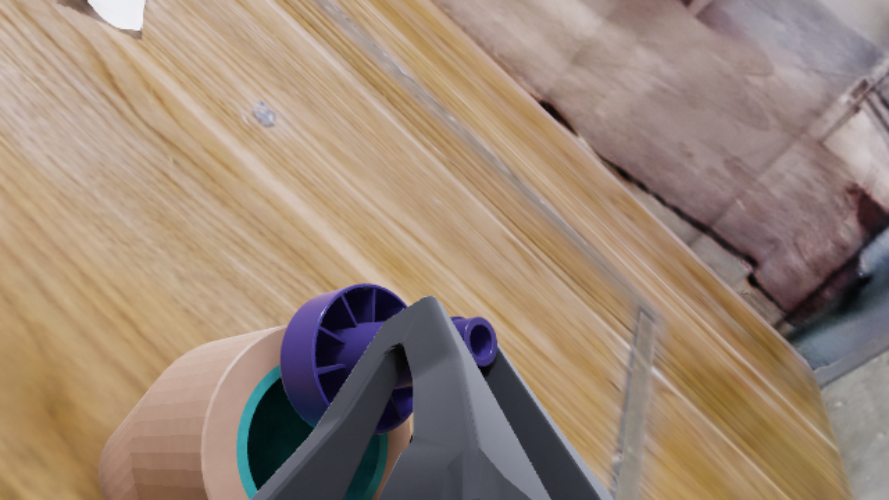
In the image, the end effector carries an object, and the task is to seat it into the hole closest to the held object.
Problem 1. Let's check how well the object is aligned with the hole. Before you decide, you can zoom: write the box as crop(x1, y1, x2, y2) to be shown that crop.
crop(170, 80, 580, 490)
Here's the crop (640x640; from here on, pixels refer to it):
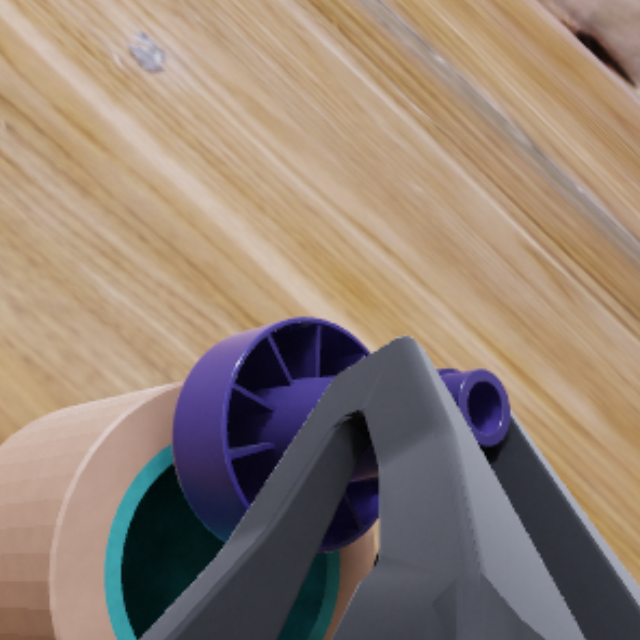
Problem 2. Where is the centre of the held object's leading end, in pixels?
(255, 441)
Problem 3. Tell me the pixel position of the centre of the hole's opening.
(230, 565)
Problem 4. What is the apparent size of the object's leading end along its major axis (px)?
214 px
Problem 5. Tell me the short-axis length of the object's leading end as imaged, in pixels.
167 px
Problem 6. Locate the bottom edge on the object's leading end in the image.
(262, 550)
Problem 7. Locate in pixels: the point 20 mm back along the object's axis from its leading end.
(337, 429)
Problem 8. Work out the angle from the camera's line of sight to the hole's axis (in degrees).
33°
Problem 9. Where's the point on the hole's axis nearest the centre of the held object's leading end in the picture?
(245, 565)
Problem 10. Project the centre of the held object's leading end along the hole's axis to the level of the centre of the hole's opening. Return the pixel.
(241, 443)
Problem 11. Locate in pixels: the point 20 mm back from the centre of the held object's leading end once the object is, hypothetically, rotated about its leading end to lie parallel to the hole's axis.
(330, 430)
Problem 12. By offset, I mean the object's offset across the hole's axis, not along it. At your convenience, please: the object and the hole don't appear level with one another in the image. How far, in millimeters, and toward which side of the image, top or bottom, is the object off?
Toward the top, 19.2 mm
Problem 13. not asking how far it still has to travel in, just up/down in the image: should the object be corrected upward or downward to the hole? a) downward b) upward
a
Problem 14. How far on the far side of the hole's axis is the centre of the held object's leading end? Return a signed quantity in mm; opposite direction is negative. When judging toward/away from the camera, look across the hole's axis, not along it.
3.3
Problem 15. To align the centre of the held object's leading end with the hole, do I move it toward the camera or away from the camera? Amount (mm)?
toward, 3.3 mm
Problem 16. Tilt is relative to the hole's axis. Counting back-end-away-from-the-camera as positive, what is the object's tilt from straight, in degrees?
4 degrees
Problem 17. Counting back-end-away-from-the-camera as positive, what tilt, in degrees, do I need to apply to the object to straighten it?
-4 degrees
